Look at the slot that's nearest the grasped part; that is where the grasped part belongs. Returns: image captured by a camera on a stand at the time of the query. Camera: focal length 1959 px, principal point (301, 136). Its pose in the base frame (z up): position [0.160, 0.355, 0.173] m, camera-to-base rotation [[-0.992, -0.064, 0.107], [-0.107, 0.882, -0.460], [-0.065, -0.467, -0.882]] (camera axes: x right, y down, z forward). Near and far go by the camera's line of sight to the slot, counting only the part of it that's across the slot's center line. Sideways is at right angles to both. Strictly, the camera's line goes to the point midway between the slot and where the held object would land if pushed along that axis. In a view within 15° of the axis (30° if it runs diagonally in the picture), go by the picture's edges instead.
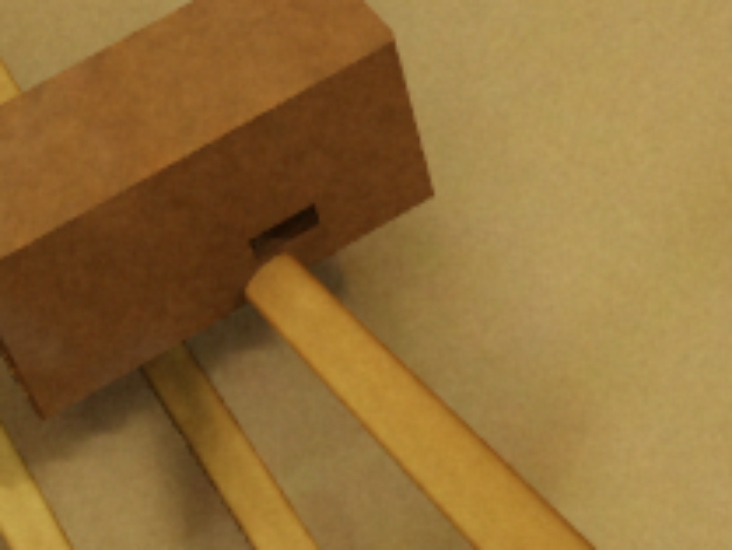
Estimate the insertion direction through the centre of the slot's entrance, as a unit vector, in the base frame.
[0.58, -0.76, -0.30]
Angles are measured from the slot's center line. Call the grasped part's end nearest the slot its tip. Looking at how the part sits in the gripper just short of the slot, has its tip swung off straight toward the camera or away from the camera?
Its tip has swung 25° away from the camera.
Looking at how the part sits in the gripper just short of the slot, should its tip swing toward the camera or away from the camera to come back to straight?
Its tip should swing 25° toward the camera.
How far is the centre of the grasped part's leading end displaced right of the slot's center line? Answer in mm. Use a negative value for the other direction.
-3
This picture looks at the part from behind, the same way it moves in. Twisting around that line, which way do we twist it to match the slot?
Clockwise.
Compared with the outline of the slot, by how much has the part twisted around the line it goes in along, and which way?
Anticlockwise, 16°.
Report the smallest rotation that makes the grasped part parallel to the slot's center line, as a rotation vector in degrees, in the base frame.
[-20, -15, 1]
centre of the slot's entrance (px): (284, 231)
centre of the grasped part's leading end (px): (266, 273)
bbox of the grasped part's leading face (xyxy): [240, 248, 291, 298]
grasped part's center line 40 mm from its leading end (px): (459, 473)
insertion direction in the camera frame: [-0.47, -0.57, 0.67]
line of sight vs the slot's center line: 49 degrees
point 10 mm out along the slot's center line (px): (344, 308)
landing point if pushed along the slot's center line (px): (250, 253)
